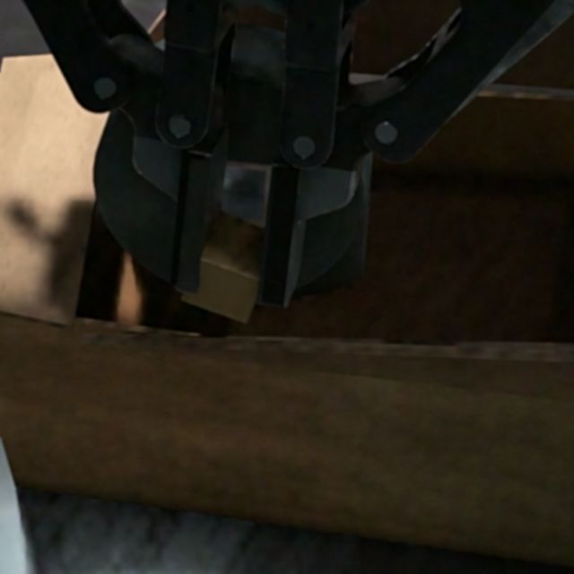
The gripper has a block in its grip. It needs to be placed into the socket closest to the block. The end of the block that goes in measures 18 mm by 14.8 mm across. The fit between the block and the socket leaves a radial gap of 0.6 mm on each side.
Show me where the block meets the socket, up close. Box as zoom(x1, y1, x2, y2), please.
zoom(130, 150, 330, 350)
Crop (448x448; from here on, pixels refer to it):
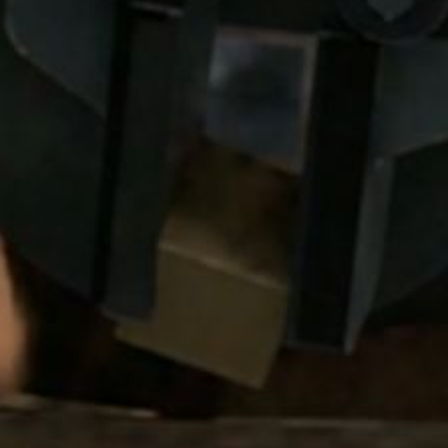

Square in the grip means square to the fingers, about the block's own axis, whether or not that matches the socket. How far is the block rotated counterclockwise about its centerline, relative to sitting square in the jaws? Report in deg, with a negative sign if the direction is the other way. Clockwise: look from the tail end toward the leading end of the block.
-15

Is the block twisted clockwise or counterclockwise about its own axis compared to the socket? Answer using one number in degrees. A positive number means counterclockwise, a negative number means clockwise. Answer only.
-15

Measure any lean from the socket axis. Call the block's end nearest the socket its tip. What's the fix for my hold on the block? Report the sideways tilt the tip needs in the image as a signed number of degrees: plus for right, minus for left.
-6°

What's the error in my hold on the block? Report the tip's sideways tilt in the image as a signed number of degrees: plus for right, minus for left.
6°
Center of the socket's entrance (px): x=218, y=94
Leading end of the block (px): x=244, y=208
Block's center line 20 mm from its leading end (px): x=197, y=315
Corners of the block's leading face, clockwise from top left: x=189, y=127, x=339, y=190, x=298, y=287, x=151, y=225
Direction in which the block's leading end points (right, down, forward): [0.23, -0.59, 0.77]
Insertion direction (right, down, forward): [0.12, -0.61, 0.79]
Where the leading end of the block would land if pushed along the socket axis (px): x=269, y=101
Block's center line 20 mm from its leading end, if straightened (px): x=218, y=318
